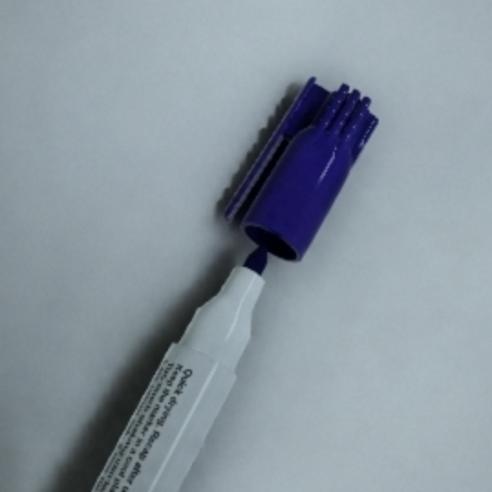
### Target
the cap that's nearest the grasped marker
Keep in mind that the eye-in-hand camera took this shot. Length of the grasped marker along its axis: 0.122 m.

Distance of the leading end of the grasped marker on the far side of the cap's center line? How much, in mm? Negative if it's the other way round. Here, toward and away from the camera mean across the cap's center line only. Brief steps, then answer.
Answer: Leading end at (264, 246), cap at (270, 243)
Gap along the axis ≈ 2.0 mm
Pushed straight in, it lands at (269, 238)
Its miss has a component of 3.0 px toward the camera
Scale that way ≈ 1.44 px/mm
Offset = 3.0 / 1.44 = 2.1 mm
So: -2.1

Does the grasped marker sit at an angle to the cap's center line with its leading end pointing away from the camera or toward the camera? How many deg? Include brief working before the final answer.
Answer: If it were straight, the grasped marker would be seen about 73° from end-on
It's seen about 68° from end-on
Its rear end leans 73 - 68 = 5° toward the camera, so its leading end points away from the camera
So: away, 5 deg

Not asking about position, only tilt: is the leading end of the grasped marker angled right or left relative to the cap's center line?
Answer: left

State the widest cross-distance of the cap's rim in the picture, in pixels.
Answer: 60 px

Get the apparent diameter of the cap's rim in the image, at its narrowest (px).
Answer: 19 px

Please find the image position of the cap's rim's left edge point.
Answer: (244, 227)

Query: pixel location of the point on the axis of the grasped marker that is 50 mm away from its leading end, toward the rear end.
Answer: (153, 455)

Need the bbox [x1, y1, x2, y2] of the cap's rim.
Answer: [244, 225, 296, 260]

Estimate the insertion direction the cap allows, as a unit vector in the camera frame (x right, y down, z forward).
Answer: [0.48, -0.86, 0.15]

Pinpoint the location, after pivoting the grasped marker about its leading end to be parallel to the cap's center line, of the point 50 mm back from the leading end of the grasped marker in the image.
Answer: (146, 450)
